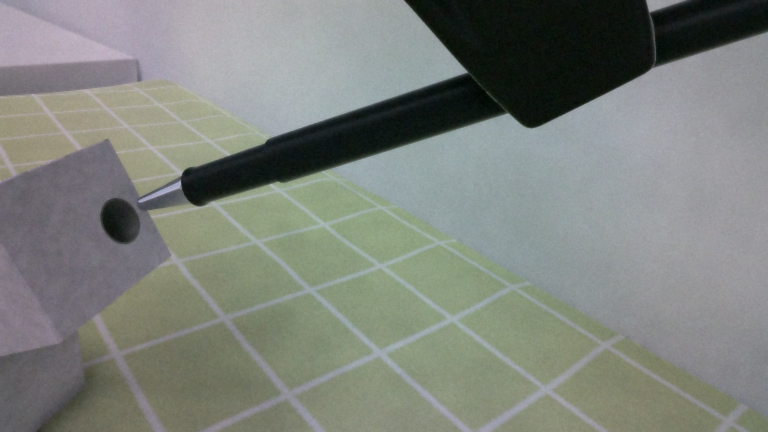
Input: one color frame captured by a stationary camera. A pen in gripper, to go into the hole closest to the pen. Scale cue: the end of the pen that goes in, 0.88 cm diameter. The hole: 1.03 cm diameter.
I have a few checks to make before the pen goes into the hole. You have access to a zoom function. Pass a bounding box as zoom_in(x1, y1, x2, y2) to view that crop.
zoom_in(20, 100, 280, 360)
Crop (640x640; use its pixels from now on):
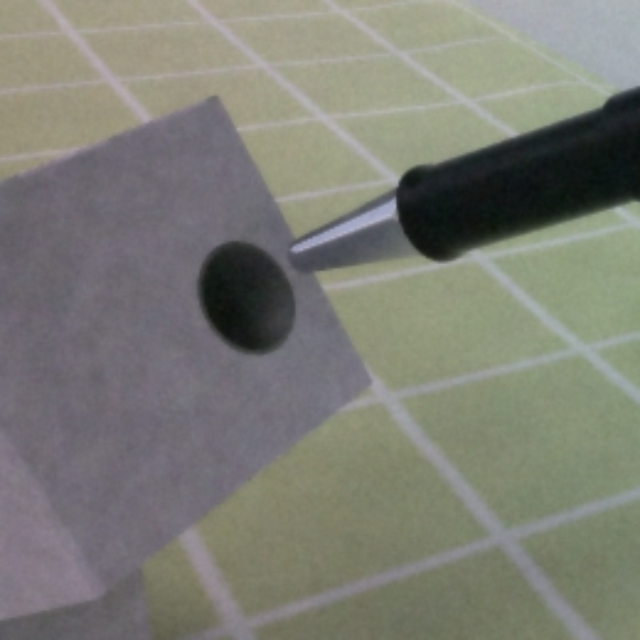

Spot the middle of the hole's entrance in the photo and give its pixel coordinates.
[248, 298]

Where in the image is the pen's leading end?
[299, 257]

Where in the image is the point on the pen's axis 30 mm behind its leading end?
[569, 171]

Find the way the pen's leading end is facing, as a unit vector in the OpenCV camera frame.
[-0.91, 0.23, 0.36]

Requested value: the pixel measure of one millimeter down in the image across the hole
10.4

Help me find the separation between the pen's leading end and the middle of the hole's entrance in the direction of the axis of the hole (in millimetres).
11.6 mm

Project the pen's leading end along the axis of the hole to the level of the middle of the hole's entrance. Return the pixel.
[208, 287]

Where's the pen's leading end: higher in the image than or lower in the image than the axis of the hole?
Higher

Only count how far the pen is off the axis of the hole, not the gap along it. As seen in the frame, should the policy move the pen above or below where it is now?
Below

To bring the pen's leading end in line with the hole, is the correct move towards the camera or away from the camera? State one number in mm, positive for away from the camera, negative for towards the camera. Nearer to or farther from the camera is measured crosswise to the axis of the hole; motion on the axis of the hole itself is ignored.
4.0

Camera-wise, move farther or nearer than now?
Farther

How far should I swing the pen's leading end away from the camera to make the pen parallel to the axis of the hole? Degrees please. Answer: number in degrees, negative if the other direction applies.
1
